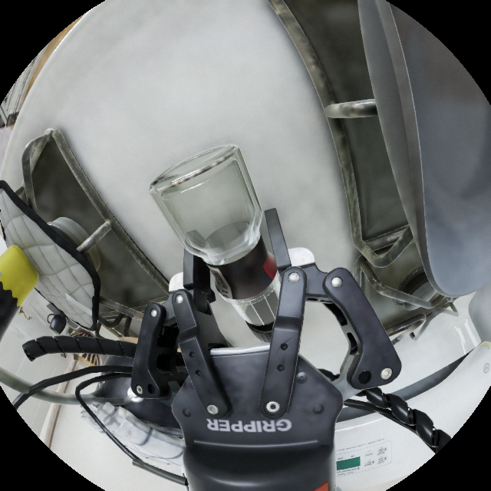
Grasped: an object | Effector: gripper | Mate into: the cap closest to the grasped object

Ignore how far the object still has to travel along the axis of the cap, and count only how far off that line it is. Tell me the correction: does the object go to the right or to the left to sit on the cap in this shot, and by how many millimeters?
To the right, 2.4 millimeters
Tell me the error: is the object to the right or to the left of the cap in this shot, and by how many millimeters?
To the left, 2.4 millimeters
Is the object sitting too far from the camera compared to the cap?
No
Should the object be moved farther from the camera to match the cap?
Yes
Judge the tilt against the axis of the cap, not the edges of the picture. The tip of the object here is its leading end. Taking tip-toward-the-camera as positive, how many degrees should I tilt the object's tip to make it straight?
3 degrees
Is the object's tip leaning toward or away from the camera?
It's leaning away from the camera.
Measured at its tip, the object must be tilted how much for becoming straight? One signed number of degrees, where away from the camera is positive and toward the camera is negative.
-3°
